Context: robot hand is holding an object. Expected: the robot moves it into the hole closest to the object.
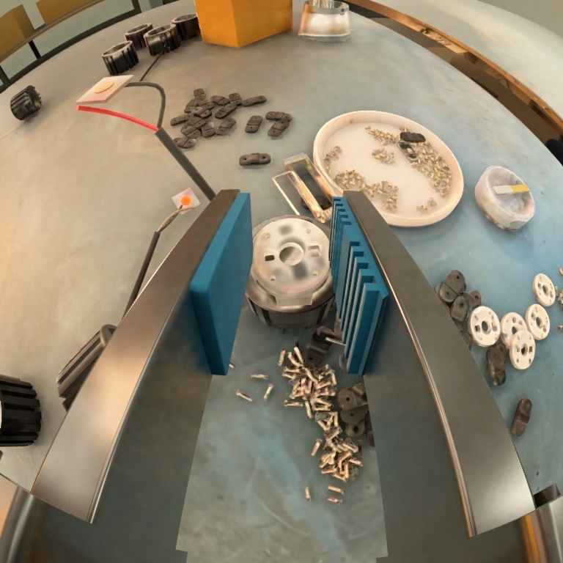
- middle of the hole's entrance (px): (290, 259)
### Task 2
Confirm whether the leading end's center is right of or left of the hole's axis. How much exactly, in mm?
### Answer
0.0 mm
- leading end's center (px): (291, 257)
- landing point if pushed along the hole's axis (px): (291, 295)
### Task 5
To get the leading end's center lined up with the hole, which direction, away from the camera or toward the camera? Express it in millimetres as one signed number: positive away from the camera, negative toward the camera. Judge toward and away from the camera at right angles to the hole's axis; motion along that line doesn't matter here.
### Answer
17.2
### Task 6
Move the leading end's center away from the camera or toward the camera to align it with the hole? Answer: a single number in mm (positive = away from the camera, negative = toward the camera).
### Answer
17.2
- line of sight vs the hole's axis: 27°
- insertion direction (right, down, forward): [0.04, 0.38, 0.92]
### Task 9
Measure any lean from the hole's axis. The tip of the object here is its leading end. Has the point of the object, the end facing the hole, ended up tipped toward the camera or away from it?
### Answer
Away from it
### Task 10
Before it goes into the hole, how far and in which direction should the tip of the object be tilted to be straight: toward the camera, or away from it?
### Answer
4° toward the camera
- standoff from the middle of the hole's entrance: 35.5 mm
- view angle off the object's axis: 23°
